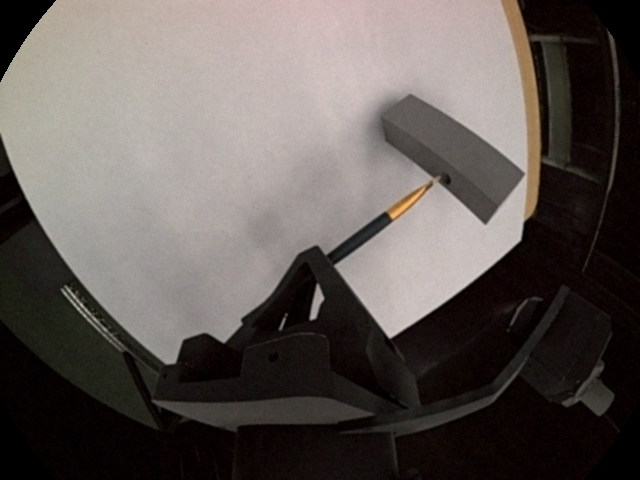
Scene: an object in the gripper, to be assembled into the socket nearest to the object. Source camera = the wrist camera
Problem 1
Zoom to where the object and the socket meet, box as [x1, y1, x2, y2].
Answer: [390, 140, 490, 240]
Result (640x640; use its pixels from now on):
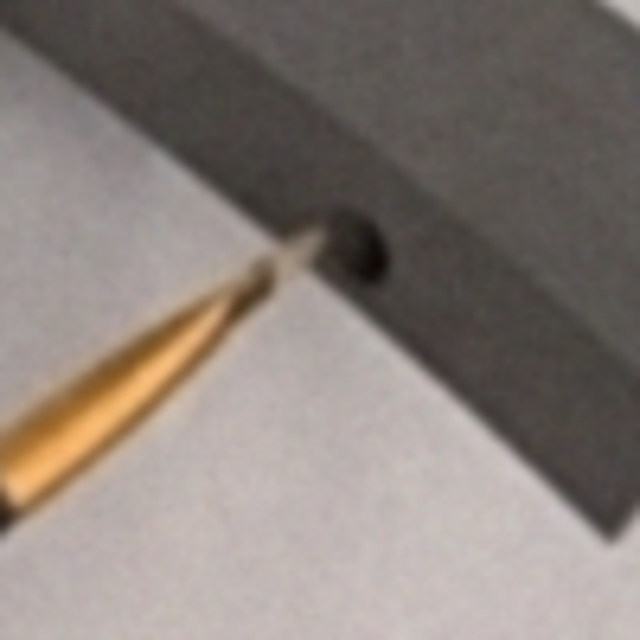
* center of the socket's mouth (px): (356, 246)
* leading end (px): (324, 232)
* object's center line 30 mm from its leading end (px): (96, 410)
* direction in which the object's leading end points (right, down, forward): [0.80, -0.59, -0.06]
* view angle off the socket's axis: 61°
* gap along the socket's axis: 2 mm
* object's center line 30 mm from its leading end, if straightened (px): (111, 428)
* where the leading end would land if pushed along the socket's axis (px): (335, 222)

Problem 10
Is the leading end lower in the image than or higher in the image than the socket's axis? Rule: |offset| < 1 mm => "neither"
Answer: higher

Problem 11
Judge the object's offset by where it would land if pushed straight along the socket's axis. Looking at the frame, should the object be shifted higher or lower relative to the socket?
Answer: Lower

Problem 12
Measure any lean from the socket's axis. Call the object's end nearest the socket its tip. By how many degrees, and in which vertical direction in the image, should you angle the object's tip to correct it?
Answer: 4° up

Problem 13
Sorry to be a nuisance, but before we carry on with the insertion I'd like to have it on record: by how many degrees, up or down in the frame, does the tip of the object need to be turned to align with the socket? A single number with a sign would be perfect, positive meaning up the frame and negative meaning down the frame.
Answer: +4°
